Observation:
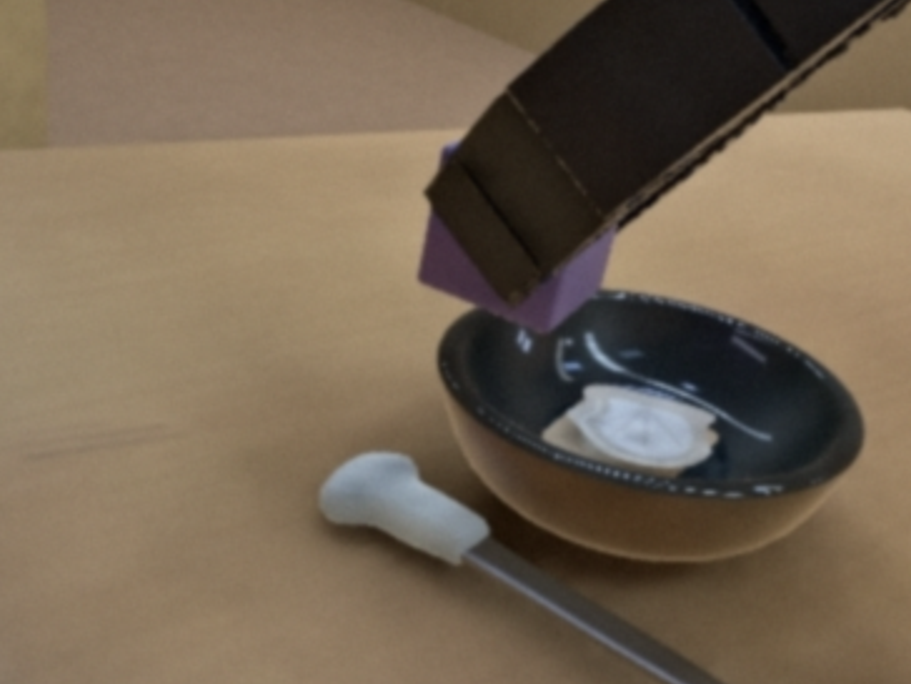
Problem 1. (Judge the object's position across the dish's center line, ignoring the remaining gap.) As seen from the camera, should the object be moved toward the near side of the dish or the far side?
far

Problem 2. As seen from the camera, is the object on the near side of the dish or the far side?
near

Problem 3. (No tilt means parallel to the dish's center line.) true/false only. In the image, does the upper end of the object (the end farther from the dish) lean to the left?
false

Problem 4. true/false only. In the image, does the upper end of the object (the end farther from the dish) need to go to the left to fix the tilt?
true

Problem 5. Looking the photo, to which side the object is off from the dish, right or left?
Left

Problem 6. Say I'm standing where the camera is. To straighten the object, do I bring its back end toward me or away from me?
Away
